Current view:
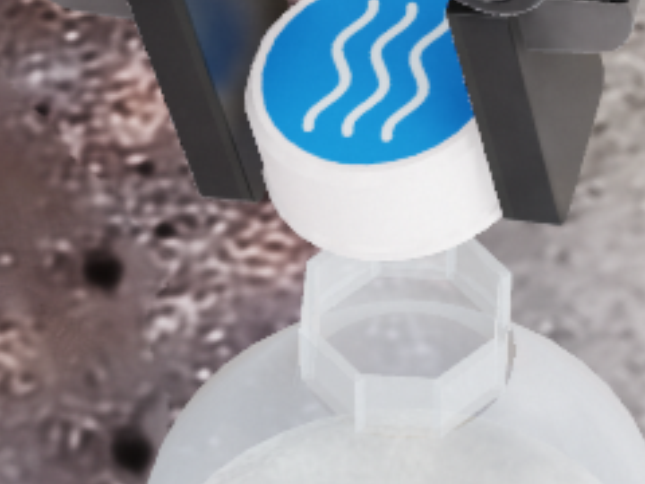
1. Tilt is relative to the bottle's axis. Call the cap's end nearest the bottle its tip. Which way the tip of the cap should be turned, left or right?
It should be turned to the left.
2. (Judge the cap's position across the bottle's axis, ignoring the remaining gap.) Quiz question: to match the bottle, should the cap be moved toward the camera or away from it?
Away from it
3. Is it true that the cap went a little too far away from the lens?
No
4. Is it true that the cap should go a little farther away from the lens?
Yes
